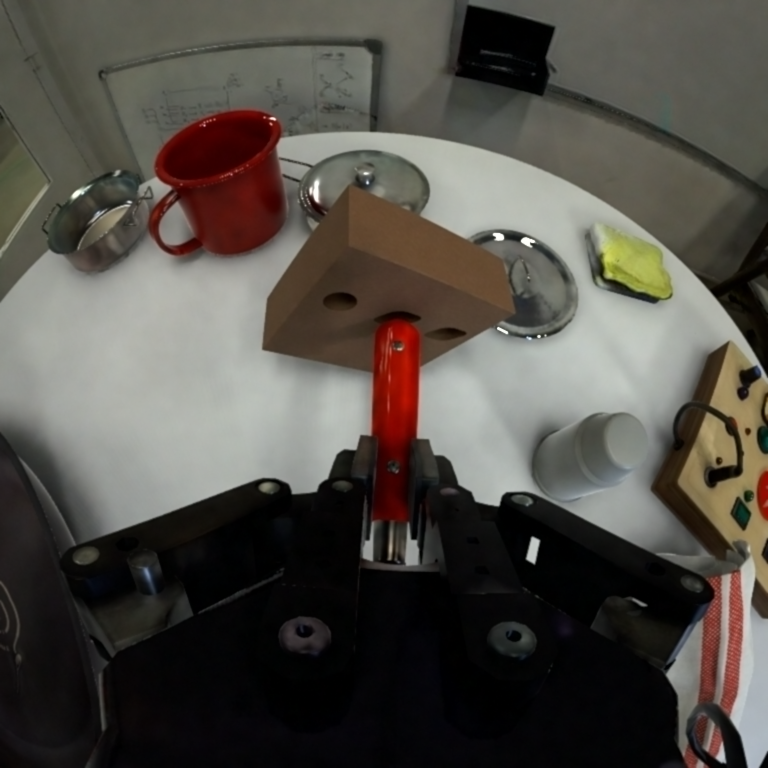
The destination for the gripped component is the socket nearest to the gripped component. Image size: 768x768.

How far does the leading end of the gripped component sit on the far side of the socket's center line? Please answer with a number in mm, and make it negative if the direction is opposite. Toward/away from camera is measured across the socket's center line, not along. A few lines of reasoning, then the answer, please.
Leading end at [398, 321], socket at [397, 319]
Gap along the axis ≈ 1.4 mm
Pushed straight in, it lands at [398, 318]
Its miss has a component of 0.3 px to the near side
Scale that way ≈ 1.12 px/mm
Offset = 0.3 / 1.12 = 0.3 mm
So: -0.3
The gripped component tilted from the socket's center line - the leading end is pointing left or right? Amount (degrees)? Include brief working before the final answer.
Leading end at [398, 321]
50 mm back along its center line: [394, 427]
If it were straight, that would be at [406, 431]
The difference has a component of 11.2 px left
At about 2.56 px/mm, that's 11.2 / 2.56 = 4.4 mm
Its rear end leans asin(4.4 / 50) = 5° that way, so its leading end points right
So: Right, 5°
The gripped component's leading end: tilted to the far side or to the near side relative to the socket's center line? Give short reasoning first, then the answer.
If it were straight, the gripped component would be seen about 60° from end-on
It's seen about 54° from end-on
Its rear end leans 60 - 54 = 6° to the near side, so its leading end points to the far side
So: Far side
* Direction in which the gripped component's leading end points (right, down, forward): [0.05, -0.89, 0.45]
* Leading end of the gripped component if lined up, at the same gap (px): [397, 321]
